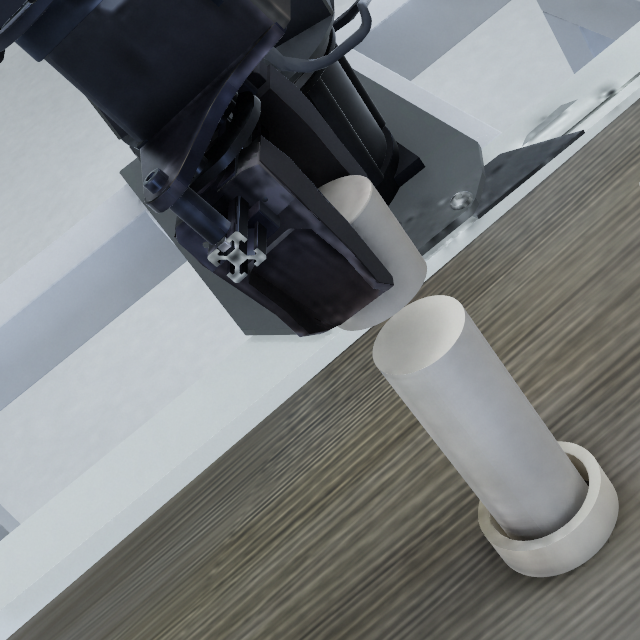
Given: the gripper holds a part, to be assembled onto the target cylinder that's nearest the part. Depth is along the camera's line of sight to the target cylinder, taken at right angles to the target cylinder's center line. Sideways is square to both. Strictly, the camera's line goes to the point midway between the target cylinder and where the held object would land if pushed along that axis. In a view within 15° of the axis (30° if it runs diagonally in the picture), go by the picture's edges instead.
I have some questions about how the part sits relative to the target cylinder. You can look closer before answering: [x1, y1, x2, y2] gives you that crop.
[300, 210, 530, 440]
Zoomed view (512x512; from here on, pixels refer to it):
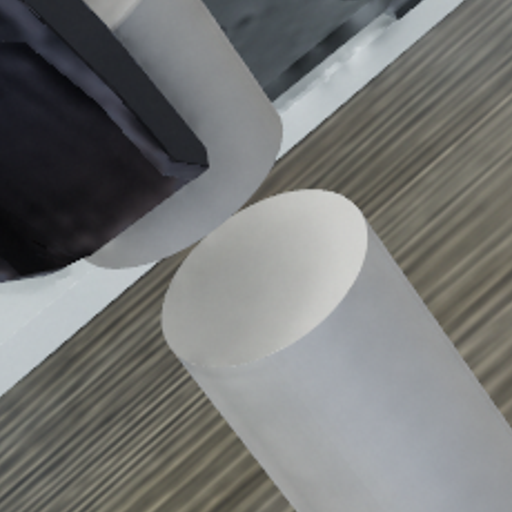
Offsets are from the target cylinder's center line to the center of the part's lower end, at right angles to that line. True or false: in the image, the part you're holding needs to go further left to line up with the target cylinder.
False
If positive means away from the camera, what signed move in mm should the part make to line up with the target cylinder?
-0.9 mm
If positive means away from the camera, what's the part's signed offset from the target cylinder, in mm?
+0.9 mm
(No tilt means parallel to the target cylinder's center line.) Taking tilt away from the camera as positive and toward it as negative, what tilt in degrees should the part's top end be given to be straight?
-5°
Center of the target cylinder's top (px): (262, 276)
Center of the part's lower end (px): (177, 181)
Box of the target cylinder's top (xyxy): [160, 190, 366, 365]
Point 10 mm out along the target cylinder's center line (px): (223, 222)
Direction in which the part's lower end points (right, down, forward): [0.53, 0.70, 0.49]
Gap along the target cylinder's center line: 18.3 mm
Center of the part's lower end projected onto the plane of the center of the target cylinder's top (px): (249, 280)
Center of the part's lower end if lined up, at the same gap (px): (190, 177)
